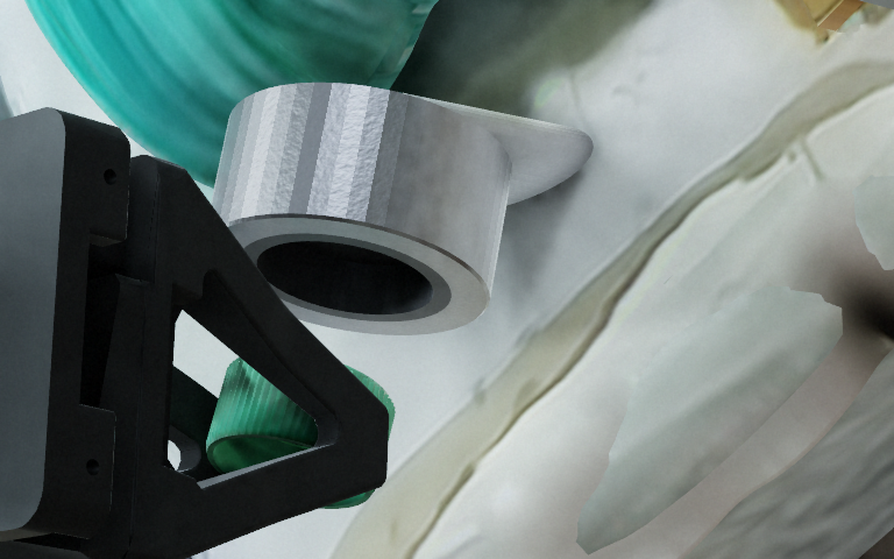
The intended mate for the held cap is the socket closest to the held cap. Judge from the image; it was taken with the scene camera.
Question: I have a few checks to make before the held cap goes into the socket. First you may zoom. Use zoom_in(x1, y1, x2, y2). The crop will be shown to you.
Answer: zoom_in(150, 150, 510, 510)
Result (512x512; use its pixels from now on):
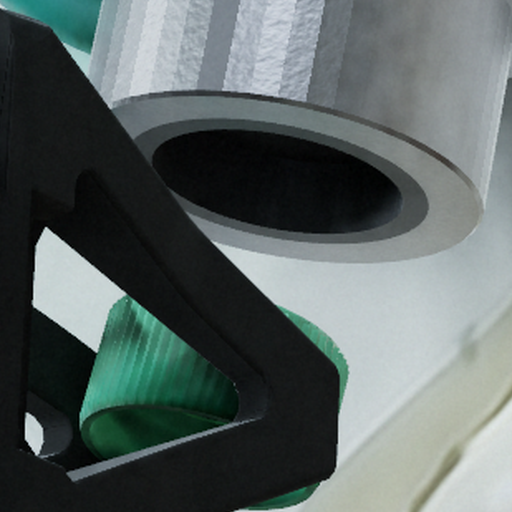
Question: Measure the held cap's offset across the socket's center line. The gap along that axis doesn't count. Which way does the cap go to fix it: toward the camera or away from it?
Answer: Away from the camera, 2.0 mm.
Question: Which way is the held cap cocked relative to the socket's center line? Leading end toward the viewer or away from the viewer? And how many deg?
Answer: 3° away
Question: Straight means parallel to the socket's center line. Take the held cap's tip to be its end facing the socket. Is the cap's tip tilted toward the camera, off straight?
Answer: No.
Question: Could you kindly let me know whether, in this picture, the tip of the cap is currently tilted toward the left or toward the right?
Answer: The tip is tilted toward the right.
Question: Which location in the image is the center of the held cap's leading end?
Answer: (230, 338)
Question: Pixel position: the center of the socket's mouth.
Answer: (277, 182)
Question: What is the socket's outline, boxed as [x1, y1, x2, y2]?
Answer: [152, 129, 402, 233]
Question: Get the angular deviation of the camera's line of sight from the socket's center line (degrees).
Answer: 68
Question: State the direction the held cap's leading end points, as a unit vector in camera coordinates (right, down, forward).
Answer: [0.22, -0.88, 0.43]
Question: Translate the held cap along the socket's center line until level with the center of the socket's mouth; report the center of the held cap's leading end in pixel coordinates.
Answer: (262, 174)
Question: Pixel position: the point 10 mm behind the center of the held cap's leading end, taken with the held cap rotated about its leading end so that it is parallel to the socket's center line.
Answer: (216, 411)
